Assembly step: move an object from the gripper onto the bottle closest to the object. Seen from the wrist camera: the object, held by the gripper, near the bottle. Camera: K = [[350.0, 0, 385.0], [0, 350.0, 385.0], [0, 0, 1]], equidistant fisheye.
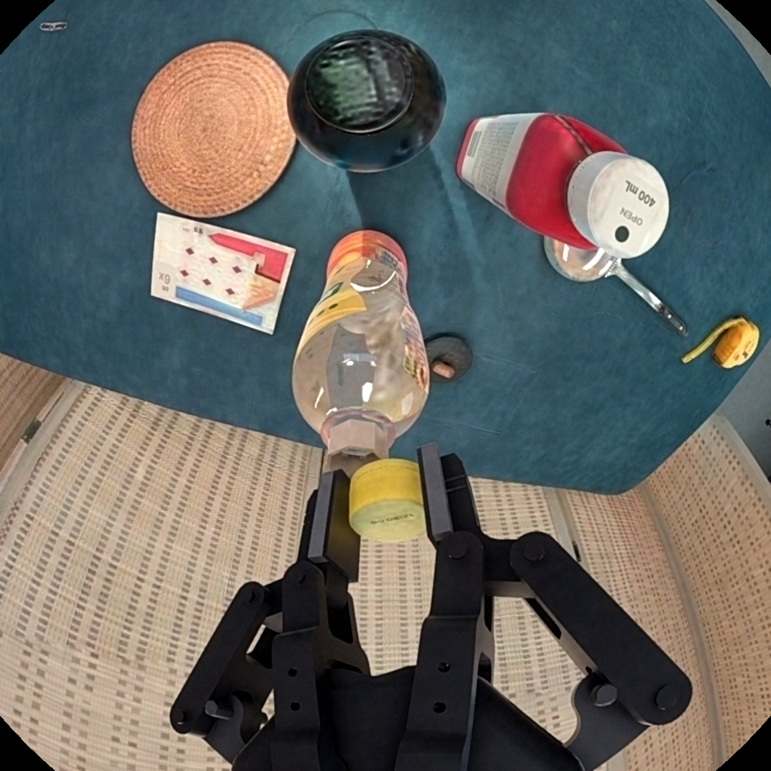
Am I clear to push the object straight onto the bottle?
Not yet. Swing the object's tail end 3° farther from the camera, pivoting on its leading end. Shift the object 1.32 cm left. Then slide it straight on.
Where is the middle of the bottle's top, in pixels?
(356, 465)
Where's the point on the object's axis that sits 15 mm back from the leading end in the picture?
(392, 518)
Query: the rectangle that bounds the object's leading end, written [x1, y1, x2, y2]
[350, 458, 431, 506]
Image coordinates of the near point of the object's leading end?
(392, 458)
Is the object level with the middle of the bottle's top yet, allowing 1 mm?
No
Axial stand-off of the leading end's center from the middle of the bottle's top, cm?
0.88 cm
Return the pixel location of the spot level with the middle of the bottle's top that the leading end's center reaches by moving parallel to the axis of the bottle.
(390, 465)
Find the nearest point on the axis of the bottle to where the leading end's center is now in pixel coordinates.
(355, 484)
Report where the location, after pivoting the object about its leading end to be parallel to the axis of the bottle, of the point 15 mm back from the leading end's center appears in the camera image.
(392, 519)
